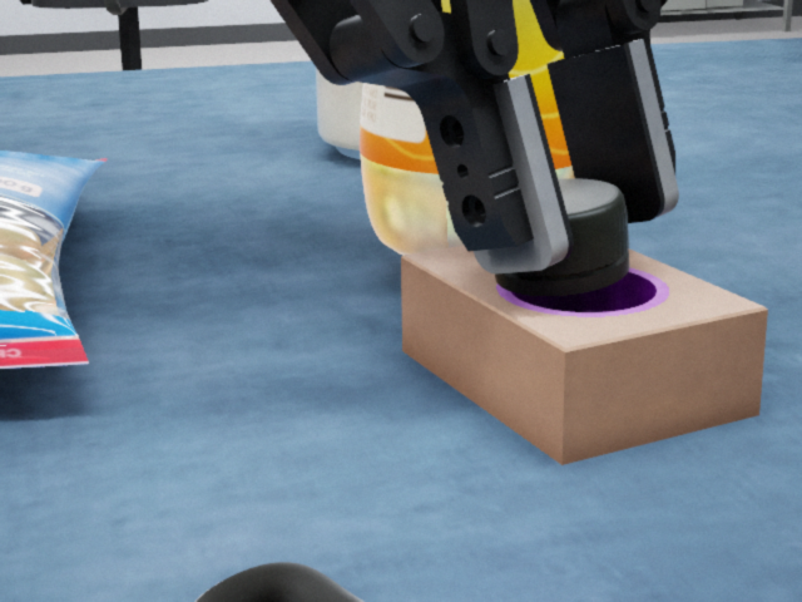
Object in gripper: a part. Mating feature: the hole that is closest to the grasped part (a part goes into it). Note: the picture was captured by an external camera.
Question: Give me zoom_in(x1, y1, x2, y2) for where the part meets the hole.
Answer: zoom_in(420, 90, 800, 470)
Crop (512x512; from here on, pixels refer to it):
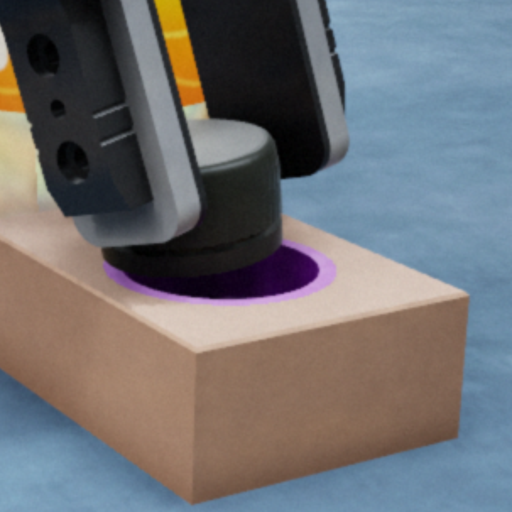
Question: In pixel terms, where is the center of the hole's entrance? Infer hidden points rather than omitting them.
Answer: (219, 266)
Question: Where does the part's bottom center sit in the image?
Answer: (191, 245)
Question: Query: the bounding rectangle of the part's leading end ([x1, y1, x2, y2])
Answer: [102, 214, 283, 279]
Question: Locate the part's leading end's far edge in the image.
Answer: (193, 215)
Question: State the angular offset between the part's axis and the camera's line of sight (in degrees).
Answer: 69°
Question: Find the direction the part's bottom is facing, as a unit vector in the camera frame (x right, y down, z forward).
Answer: [0.13, 0.92, 0.36]
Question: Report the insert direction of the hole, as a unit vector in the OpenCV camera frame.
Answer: [0.02, 0.94, 0.33]
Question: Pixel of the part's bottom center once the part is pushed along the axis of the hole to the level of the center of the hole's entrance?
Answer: (191, 258)
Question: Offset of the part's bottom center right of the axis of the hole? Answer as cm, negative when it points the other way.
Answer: -0.44
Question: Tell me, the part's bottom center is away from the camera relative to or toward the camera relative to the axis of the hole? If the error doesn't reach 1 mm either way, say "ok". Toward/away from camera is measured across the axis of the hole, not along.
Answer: away
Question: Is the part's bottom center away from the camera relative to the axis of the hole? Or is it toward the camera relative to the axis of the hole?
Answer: away
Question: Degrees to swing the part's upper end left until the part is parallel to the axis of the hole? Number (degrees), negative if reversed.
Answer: -6
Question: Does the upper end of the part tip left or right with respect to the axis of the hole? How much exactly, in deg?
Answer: left, 6°
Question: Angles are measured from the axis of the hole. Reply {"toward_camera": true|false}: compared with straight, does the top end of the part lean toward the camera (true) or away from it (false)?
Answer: {"toward_camera": true}
